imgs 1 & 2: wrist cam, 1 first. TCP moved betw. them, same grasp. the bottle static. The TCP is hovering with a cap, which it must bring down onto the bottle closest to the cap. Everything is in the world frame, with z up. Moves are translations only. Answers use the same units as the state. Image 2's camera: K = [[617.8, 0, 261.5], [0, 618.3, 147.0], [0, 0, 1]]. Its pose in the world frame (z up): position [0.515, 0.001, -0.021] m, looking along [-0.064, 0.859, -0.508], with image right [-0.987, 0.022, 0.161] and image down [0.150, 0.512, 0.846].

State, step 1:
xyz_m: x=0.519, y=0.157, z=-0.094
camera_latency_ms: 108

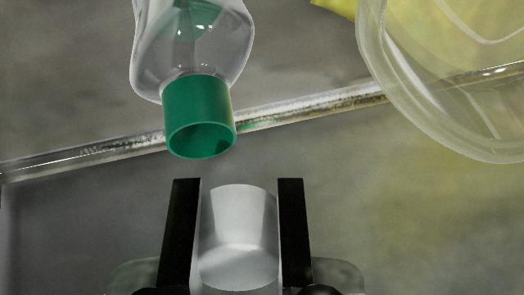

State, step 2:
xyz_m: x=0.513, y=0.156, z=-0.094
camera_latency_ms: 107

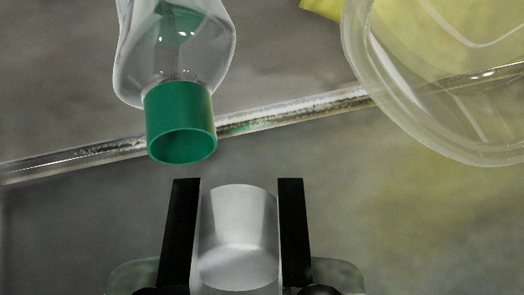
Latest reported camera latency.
107 ms
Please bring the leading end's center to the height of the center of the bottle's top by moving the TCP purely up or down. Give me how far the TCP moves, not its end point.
x=0.000, y=0.000, z=-0.022
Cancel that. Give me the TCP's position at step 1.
x=0.519, y=0.157, z=-0.094
